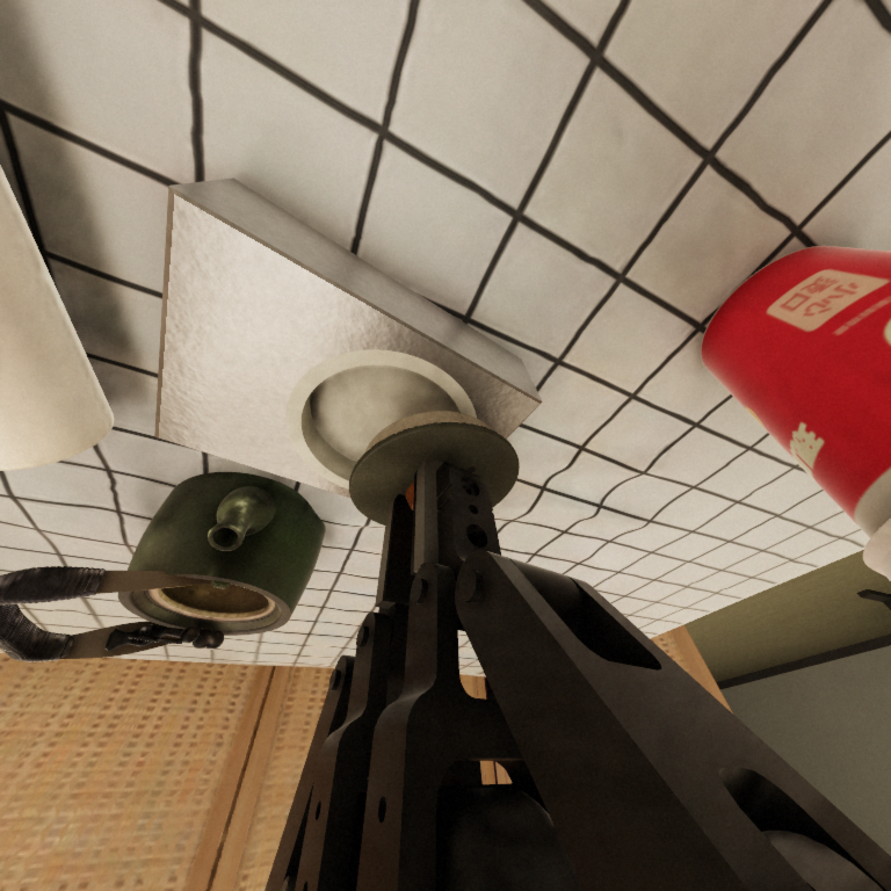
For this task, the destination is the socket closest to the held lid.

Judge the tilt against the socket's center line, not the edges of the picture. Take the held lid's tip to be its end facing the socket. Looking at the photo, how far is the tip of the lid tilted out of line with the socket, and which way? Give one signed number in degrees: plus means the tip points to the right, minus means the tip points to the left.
-7°

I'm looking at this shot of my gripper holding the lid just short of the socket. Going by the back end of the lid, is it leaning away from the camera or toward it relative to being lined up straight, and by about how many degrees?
Away from the camera, 4°

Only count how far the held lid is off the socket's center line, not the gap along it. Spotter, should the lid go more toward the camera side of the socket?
Yes

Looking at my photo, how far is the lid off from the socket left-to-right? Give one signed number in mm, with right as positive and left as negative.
+18 mm

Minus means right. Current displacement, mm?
-18 mm

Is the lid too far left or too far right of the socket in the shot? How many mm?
Right, 18 mm
